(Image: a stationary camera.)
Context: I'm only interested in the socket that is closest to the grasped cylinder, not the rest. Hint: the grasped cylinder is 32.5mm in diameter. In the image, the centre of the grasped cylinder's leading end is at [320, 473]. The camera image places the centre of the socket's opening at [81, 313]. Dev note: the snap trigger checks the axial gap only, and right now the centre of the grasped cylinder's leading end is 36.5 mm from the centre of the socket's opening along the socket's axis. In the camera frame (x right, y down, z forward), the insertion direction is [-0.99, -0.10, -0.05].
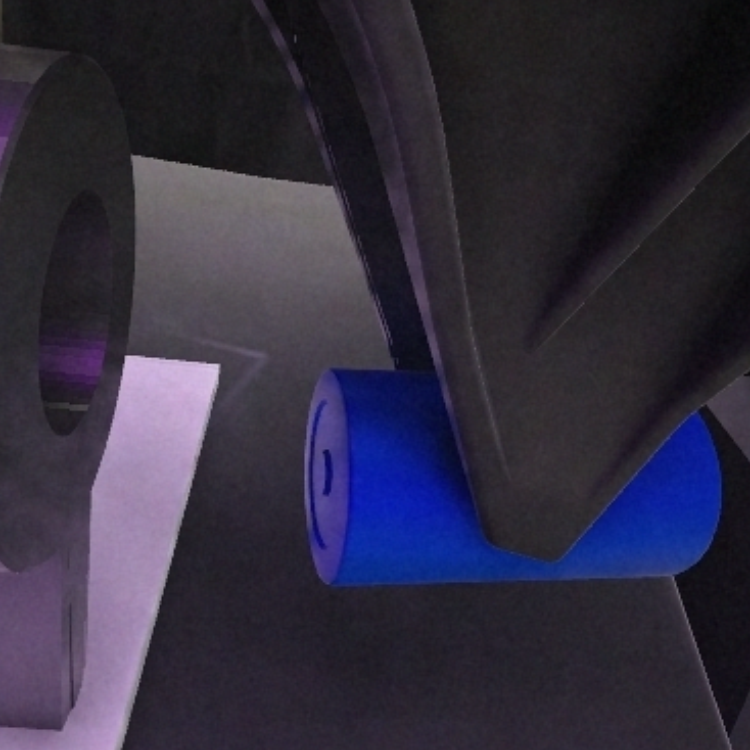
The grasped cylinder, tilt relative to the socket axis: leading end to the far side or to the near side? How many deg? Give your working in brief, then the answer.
If it were straight, the grasped cylinder would be seen about 95° from end-on
It's seen about 102° from end-on
Its tail end leans 102 - 95 = 7° to the far side, so its leading end points to the near side
Final answer: near side, 7 degrees
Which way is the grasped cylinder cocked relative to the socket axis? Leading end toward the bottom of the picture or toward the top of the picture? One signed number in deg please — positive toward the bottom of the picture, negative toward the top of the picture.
+4
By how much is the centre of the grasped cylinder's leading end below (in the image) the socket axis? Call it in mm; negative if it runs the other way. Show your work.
Leading end at [320, 473], socket at [81, 313]
Gap along the axis ≈ 36.5 mm
Pushed straight in, it lands at [83, 451]
Its miss has a component of 137.5 px toward the bottom of the picture
Scale that way ≈ 6.9 px/mm
Offset = 137.5 / 6.9 = 19.9 mm
Final answer: +19.9
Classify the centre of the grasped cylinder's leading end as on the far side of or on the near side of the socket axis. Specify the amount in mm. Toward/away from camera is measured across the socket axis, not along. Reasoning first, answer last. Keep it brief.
Leading end at [320, 473], socket at [81, 313]
Gap along the axis ≈ 36.5 mm
Pushed straight in, it lands at [83, 451]
Its miss has a component of 21.1 px to the far side
Scale that way ≈ 1.8 px/mm
Offset = 21.1 / 1.8 = 11.7 mm
Final answer: far side, 11.7 mm
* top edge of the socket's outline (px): [98, 195]
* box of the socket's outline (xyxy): [38, 190, 112, 436]
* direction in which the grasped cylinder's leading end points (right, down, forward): [-0.98, -0.05, -0.19]
